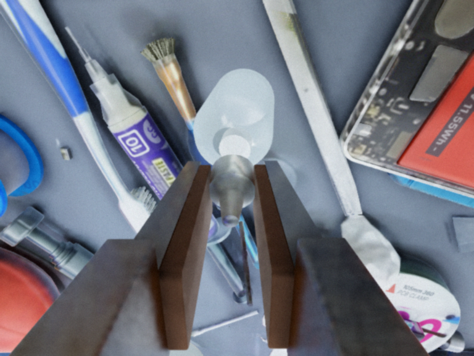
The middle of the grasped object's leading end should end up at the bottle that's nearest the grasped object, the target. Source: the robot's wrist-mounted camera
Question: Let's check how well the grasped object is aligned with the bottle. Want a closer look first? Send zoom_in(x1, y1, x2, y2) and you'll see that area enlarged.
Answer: zoom_in(130, 90, 300, 260)
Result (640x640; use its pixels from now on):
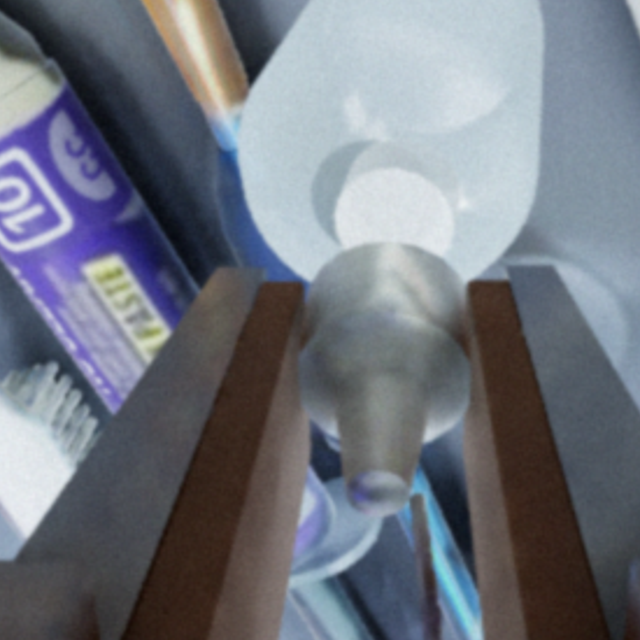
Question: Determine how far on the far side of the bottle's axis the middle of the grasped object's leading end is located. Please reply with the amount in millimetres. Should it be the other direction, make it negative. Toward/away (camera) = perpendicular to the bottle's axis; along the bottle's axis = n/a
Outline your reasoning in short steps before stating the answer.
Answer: Leading end at (387, 311), bottle at (394, 223)
Gap along the axis ≈ 5.2 mm
Pushed straight on, it lands at (395, 278)
Its miss has a component of 52.4 px away from the camera
Scale that way ≈ 10.76 px/mm
Offset = 52.4 / 10.76 = 4.9 mm
=> 4.9
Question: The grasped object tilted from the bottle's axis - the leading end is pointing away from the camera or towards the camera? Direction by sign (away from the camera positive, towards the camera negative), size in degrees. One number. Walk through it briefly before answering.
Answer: If it were straight, the grasped object would be seen about 33° from end-on
It's seen about 36° from end-on
Its back end leans 36 - 33 = 3° away from the camera, so its leading end points towards the camera
=> -3
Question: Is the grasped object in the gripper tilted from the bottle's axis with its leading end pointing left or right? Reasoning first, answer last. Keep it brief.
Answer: Leading end at (387, 311)
30 mm back along its center line: (370, 625)
If it were straight, that would be at (322, 596)
The difference has a component of 54.6 px right
At about 17.98 px/mm, that's 54.6 / 17.98 = 3.0 mm
Its back end leans asin(3.0 / 30) = 6° that way, so its leading end points left
=> Left
